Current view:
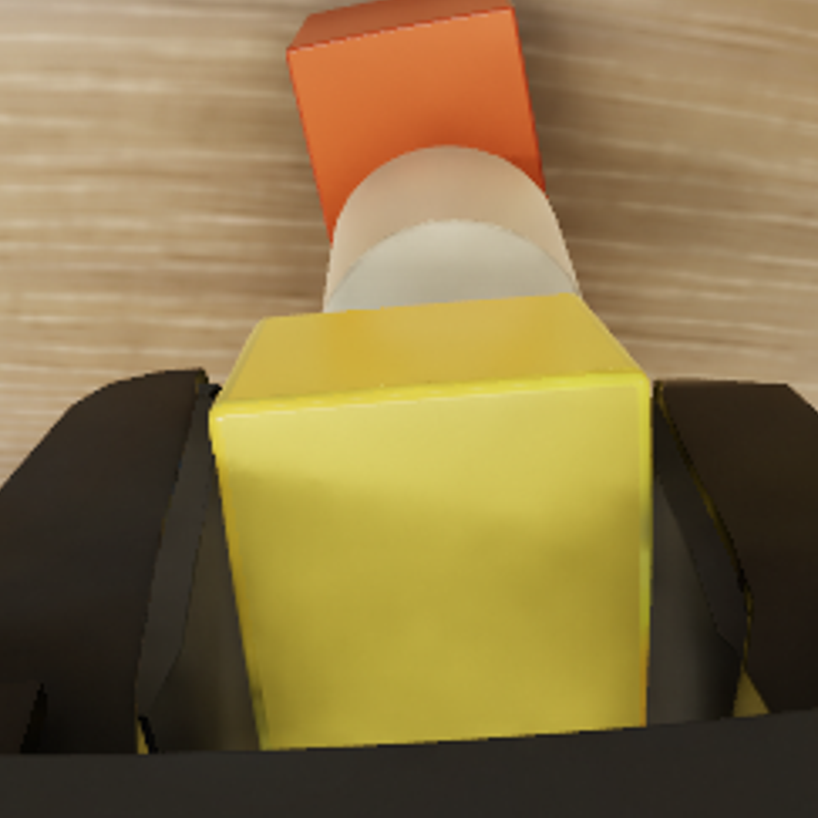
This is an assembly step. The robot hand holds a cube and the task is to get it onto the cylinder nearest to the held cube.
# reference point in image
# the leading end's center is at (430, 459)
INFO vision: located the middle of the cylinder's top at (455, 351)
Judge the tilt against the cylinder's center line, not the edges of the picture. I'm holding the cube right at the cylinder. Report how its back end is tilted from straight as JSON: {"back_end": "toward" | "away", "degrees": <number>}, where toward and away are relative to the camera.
{"back_end": "toward", "degrees": 12.4}
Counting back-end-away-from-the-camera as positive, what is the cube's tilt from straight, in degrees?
-12.4 degrees
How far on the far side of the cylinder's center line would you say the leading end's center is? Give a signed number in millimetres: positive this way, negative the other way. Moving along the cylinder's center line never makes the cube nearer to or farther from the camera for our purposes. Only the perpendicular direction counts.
0.5
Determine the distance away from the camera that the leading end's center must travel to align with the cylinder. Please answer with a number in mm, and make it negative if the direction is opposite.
-0.5
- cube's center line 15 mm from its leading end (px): (435, 518)
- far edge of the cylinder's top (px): (460, 470)
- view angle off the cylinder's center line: 25.5°
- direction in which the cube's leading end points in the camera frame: [-0.03, -0.33, 0.94]
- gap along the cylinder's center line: 21.6 mm
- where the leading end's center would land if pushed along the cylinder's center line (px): (427, 357)
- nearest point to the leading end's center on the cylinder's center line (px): (463, 452)
